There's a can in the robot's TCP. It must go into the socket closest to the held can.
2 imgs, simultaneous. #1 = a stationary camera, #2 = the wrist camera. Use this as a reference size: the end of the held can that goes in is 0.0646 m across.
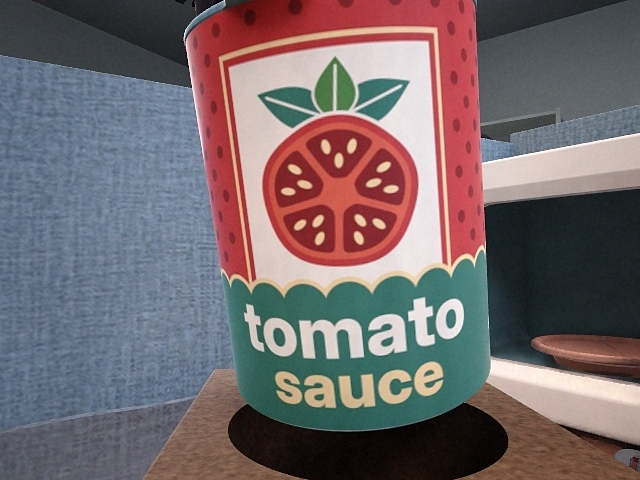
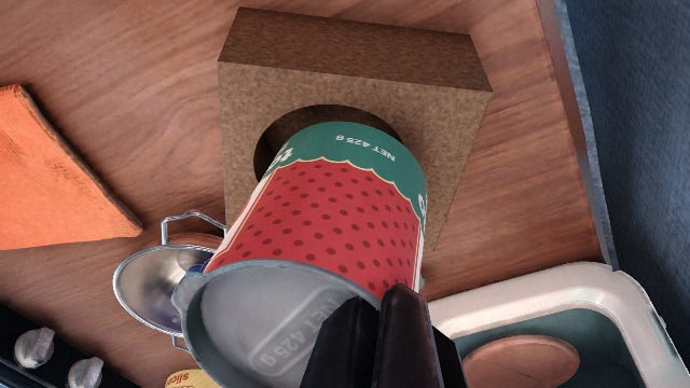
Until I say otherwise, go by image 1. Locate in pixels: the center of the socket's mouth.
[363, 420]
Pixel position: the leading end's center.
[359, 360]
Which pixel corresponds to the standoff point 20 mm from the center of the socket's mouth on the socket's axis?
[363, 337]
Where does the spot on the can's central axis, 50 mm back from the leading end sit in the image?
[340, 168]
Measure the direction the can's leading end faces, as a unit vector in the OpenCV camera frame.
[0.11, 0.98, 0.16]
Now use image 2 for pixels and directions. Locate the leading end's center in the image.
[347, 191]
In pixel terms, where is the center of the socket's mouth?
[330, 169]
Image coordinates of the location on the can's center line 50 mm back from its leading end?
[319, 274]
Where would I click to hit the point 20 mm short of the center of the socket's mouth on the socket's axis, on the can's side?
[329, 201]
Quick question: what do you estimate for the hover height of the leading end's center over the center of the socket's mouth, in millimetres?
12.8 mm
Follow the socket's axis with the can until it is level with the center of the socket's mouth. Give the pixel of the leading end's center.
[347, 171]
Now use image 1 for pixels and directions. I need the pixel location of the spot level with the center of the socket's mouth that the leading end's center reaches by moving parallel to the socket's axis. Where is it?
[359, 410]
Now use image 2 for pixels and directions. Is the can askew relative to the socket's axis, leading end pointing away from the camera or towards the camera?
away
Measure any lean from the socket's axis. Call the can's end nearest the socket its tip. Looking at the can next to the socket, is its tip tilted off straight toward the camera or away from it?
Its tip is tilted off away from the camera.
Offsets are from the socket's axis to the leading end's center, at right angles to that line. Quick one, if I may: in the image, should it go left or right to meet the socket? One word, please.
left
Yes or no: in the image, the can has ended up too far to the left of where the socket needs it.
No
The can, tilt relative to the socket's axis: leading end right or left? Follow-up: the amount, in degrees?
right, 11.0°
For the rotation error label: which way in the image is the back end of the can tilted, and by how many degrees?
Left, 11.0°
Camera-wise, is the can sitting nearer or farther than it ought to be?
farther
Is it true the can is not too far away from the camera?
No
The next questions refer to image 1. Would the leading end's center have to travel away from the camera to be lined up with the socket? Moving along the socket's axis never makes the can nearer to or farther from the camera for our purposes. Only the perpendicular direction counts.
no
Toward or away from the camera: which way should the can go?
Toward the camera
